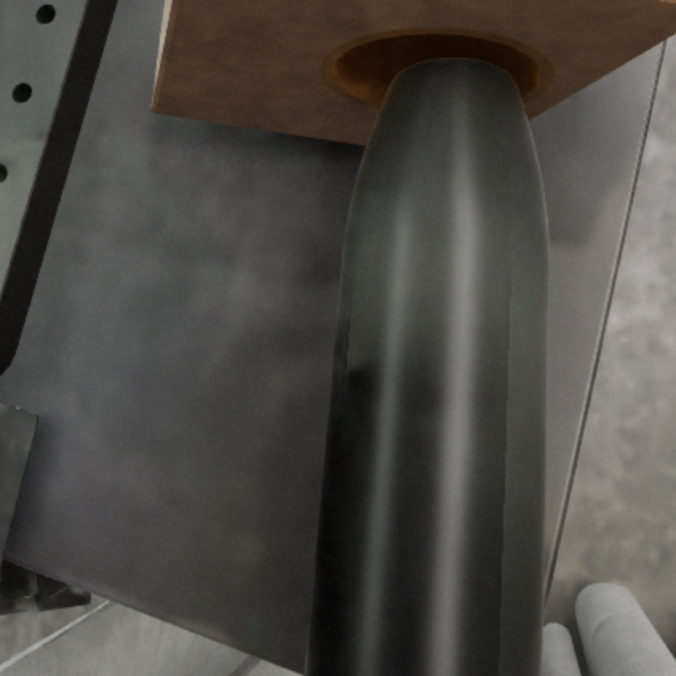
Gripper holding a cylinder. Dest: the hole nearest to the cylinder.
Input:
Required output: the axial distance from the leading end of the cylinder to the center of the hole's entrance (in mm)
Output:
1
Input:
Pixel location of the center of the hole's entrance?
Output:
(433, 77)
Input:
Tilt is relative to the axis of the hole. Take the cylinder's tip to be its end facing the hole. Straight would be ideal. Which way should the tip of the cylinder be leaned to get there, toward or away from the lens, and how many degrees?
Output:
Toward the lens, 4°
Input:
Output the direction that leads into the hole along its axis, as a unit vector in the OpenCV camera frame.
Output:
[0.10, -0.98, 0.18]
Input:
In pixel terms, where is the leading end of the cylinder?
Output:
(452, 82)
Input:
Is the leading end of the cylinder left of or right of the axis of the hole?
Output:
Right
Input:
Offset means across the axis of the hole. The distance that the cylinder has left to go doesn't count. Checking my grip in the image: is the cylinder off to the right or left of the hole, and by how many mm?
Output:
Right, 4 mm
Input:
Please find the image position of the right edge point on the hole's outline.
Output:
(540, 80)
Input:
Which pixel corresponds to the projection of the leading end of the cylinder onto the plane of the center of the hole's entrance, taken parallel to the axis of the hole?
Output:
(453, 77)
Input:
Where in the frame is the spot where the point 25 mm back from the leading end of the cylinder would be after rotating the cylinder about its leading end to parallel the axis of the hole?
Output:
(445, 201)
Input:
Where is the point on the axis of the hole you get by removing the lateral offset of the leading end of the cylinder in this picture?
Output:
(433, 83)
